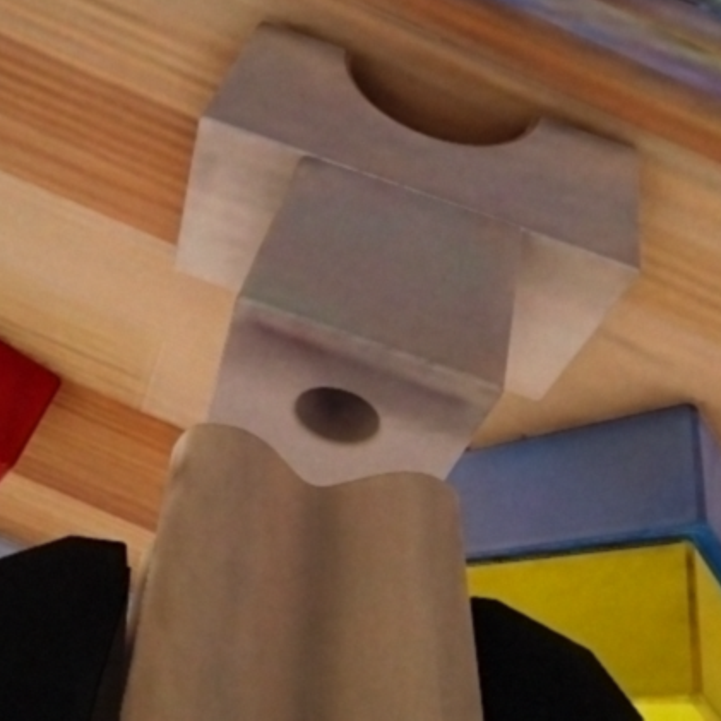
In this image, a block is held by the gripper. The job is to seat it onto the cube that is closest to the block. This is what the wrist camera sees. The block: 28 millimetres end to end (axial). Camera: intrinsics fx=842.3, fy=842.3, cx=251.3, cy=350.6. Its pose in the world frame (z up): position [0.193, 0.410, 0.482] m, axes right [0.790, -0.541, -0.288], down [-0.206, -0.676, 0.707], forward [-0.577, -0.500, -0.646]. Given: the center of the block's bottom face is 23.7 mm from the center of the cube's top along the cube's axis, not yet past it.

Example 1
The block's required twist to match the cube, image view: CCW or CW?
CCW
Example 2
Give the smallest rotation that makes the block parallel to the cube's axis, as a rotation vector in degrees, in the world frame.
[-3, -12, 0]
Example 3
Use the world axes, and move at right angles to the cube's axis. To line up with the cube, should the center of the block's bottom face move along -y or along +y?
-y
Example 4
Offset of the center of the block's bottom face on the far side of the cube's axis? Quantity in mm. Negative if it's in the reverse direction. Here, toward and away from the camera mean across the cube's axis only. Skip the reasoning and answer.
-13.9
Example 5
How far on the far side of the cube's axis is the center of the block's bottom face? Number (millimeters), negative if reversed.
-13.9
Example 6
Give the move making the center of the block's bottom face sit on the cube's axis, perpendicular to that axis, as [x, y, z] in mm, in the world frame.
[-8.2, -11.3, 0.0]
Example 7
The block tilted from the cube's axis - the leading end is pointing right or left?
Left
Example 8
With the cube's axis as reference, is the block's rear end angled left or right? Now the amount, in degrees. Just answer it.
11.2° right
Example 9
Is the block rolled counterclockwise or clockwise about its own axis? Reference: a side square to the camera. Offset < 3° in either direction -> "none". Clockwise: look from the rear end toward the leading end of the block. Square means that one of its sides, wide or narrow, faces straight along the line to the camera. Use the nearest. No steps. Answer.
Clockwise
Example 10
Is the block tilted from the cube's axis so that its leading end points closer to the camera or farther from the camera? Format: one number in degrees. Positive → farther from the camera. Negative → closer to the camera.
5.5
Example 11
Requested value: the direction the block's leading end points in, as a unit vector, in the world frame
[-0.21, 0.06, -0.98]
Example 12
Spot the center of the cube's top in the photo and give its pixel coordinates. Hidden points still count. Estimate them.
(334, 423)
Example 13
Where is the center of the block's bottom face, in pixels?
(290, 532)
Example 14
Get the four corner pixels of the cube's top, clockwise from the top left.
(234, 296), (509, 394), (415, 525), (197, 445)
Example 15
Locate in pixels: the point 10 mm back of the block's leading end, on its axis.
(283, 638)
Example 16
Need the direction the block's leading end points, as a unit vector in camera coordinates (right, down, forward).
[0.09, -0.68, 0.72]
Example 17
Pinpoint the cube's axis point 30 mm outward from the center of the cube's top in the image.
(264, 662)
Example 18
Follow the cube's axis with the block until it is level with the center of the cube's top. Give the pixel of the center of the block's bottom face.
(347, 343)
